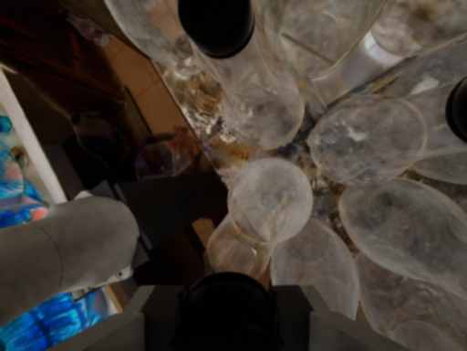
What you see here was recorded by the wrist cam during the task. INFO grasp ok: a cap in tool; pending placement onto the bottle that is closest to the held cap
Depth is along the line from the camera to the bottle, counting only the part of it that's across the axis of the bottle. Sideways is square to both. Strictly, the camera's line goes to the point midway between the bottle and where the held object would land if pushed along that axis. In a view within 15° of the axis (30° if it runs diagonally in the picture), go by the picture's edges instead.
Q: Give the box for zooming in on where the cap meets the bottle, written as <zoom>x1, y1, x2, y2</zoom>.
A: <zoom>150, 171, 330, 351</zoom>
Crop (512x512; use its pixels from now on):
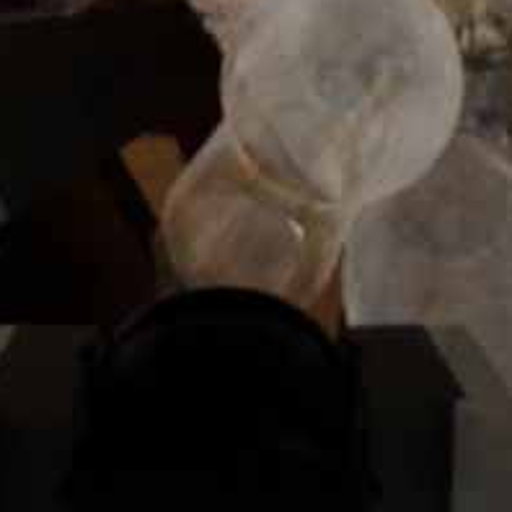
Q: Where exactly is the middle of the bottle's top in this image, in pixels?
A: (228, 265)
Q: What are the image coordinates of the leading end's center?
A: (221, 385)
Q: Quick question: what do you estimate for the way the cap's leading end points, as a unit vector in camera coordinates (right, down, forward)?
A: [-0.02, -0.32, 0.95]
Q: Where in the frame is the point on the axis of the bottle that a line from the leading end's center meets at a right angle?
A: (195, 322)
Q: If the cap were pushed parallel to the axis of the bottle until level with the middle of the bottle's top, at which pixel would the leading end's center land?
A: (250, 317)
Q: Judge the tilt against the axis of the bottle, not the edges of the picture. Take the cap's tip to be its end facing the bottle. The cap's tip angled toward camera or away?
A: toward
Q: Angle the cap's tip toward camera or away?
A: away
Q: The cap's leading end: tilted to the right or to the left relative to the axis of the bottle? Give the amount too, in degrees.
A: left, 19.5°
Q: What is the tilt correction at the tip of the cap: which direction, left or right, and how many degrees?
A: Right, 19.5°
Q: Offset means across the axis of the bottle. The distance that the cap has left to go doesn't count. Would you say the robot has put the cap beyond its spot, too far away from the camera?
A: Yes
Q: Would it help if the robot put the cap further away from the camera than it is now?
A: No
